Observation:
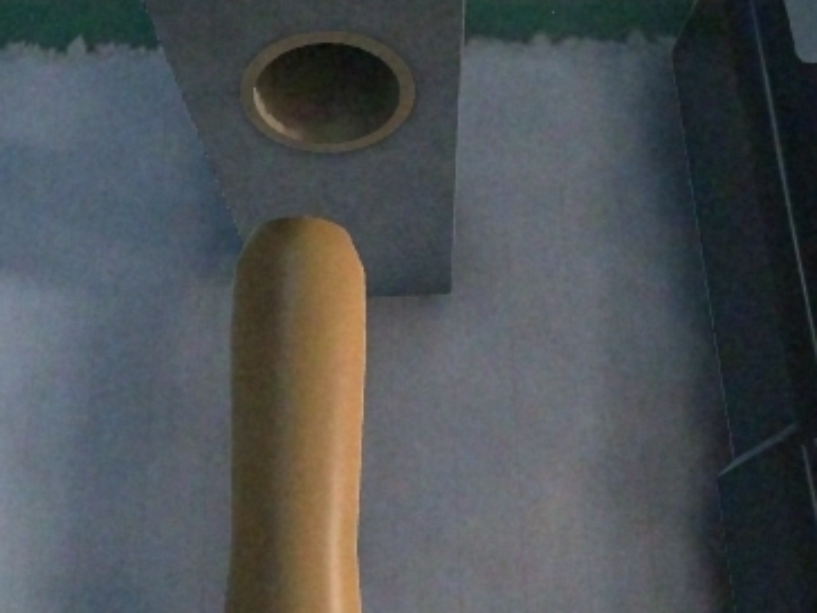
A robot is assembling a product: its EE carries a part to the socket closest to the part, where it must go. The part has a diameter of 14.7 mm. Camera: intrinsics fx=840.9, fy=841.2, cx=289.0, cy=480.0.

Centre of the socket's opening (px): [327, 97]
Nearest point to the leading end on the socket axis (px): [324, 199]
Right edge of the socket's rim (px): [400, 99]
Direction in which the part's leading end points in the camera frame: [0.02, -0.99, 0.16]
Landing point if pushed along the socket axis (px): [302, 135]
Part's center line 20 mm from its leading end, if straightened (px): [294, 402]
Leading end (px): [299, 231]
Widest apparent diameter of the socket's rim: 146 px
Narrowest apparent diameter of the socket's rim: 101 px
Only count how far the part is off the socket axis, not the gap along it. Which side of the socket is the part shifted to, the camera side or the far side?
The far side, 6.3 mm.
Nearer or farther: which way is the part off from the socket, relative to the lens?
Farther
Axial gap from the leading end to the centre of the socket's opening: 1.23 cm
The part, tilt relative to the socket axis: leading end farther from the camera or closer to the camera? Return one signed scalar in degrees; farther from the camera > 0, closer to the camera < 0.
-5
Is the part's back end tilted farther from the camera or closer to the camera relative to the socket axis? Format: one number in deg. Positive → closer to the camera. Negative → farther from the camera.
-5
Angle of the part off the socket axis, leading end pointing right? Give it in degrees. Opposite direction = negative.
-1
